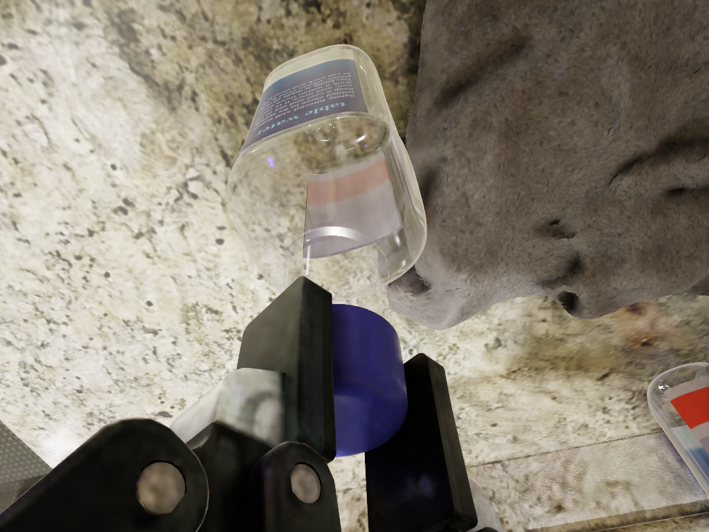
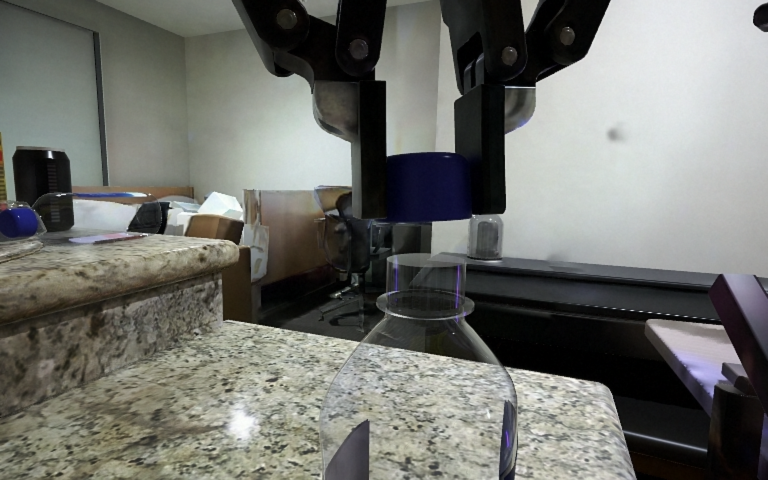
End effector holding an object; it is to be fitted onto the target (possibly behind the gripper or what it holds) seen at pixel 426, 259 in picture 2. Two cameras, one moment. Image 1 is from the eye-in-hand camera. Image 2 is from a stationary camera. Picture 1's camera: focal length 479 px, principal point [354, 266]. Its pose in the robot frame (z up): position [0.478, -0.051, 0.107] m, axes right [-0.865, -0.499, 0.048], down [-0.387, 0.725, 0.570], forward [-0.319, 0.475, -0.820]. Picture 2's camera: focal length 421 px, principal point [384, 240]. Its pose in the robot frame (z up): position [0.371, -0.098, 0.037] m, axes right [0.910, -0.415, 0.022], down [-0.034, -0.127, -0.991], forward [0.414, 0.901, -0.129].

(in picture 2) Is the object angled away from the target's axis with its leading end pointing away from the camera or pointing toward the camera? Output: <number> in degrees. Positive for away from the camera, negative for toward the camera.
-2

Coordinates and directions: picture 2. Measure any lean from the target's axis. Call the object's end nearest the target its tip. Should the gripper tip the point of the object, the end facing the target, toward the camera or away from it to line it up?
Away from it
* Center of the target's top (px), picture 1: [333, 309]
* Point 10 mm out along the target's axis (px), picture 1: [333, 337]

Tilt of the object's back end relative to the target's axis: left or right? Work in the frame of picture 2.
Left

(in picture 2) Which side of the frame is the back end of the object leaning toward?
Left

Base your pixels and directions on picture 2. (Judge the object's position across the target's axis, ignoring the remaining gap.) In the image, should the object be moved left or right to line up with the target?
Right
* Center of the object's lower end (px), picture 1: [333, 350]
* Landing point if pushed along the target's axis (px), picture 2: [421, 258]
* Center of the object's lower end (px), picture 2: [422, 220]
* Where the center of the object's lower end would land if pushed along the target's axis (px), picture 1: [333, 315]
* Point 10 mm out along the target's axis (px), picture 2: [427, 228]
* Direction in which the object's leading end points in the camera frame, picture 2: [0.04, 1.00, 0.08]
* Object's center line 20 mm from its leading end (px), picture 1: [335, 426]

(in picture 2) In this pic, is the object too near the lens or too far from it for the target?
Too far

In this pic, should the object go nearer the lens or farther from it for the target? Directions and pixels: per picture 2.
Nearer
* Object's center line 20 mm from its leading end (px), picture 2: [420, 156]
